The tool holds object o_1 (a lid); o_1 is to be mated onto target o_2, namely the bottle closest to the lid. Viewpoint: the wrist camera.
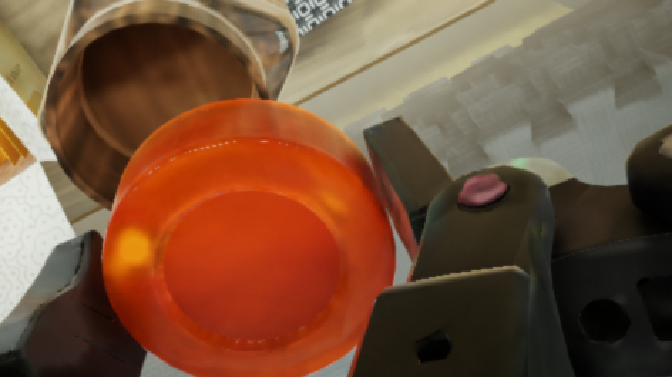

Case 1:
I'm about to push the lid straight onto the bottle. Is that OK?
No. Swing the lid's rear end 3 degrees right, pivoting on its leading end. Move the lid 15.2 mm left and 13.4 mm closer to the camera. Then slide it straight on.
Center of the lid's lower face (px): (251,225)
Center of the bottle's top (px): (160,125)
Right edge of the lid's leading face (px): (383,229)
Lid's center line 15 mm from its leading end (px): (251,272)
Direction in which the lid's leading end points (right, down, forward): [-0.09, -0.45, 0.89]
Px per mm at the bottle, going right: 6.1
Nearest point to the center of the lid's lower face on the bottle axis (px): (156,147)
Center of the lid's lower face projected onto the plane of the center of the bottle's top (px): (248,199)
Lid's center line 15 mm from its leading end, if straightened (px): (256,271)
